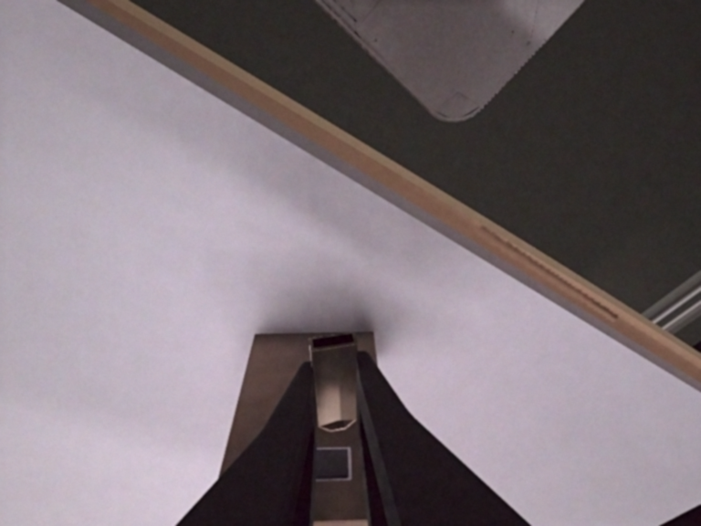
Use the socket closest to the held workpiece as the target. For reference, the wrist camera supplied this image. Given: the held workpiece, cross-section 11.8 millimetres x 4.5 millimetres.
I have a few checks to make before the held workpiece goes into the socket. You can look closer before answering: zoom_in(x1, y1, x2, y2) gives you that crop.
zoom_in(220, 256, 490, 526)
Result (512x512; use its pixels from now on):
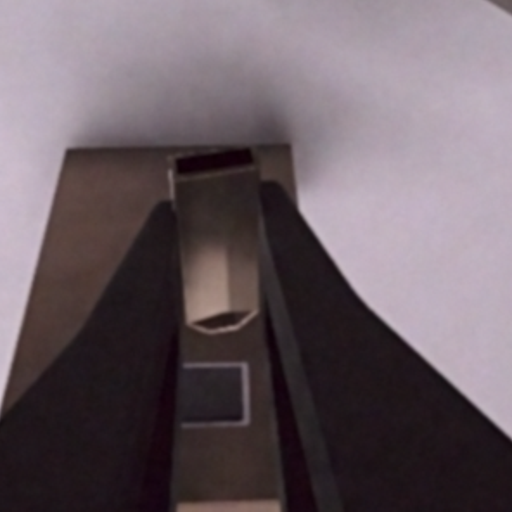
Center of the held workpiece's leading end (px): (221, 319)
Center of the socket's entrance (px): (192, 394)
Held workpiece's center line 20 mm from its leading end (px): (218, 242)
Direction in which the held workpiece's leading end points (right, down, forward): [0.01, 0.80, 0.60]
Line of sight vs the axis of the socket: 32°
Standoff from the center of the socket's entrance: 20 mm
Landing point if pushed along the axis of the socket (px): (223, 391)
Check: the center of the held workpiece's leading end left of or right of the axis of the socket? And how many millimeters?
5 mm right
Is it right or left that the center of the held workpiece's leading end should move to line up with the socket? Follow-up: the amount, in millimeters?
5 mm left
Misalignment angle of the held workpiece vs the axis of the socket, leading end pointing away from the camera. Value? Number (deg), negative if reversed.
5
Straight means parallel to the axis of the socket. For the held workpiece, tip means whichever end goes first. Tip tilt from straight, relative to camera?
5° away from the camera.
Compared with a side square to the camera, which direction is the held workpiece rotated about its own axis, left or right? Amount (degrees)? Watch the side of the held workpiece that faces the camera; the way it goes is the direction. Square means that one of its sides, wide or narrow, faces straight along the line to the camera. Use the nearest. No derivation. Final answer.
7° right
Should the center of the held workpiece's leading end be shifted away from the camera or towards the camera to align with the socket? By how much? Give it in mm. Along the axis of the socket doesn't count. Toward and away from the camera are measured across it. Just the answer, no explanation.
0 mm
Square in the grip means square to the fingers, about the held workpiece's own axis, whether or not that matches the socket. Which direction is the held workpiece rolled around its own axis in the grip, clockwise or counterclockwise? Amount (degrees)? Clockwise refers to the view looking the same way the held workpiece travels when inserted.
8° counterclockwise
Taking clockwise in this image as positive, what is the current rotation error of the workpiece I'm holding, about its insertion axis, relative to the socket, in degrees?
-9°
